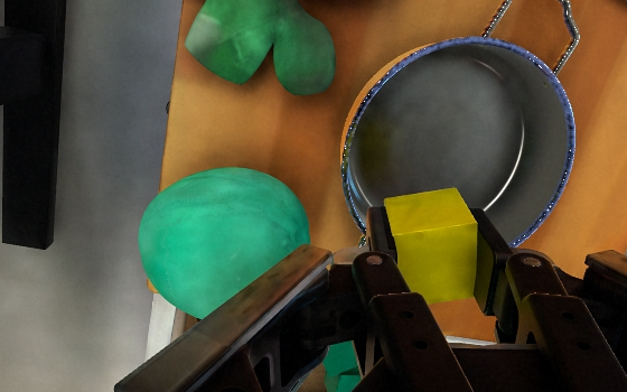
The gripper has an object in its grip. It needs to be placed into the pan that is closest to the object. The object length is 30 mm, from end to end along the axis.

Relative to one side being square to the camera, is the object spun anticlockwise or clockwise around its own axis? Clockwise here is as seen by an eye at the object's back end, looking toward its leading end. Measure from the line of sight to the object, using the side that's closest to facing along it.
clockwise
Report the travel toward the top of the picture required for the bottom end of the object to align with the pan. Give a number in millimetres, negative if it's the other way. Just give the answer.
17.8
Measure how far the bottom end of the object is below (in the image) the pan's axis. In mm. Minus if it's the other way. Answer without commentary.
17.8
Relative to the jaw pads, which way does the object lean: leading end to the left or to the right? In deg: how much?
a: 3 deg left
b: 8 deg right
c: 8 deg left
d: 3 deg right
a
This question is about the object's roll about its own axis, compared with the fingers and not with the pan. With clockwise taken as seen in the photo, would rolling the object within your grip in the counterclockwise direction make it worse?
Yes
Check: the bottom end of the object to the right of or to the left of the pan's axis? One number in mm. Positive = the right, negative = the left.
-21.2
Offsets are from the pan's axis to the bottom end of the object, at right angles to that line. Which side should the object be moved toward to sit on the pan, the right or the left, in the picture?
right
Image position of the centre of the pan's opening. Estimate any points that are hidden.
[461, 165]
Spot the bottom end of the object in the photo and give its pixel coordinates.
[421, 226]
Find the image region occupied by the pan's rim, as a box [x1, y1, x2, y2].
[347, 43, 570, 266]
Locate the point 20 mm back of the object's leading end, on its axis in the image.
[434, 252]
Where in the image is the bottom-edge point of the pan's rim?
[450, 266]
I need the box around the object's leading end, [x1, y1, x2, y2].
[382, 186, 456, 263]
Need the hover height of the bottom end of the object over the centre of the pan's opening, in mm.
18.0
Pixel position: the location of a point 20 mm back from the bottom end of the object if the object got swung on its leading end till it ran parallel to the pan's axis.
[438, 250]
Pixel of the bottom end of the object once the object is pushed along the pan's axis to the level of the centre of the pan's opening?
[408, 208]
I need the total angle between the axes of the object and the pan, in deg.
5
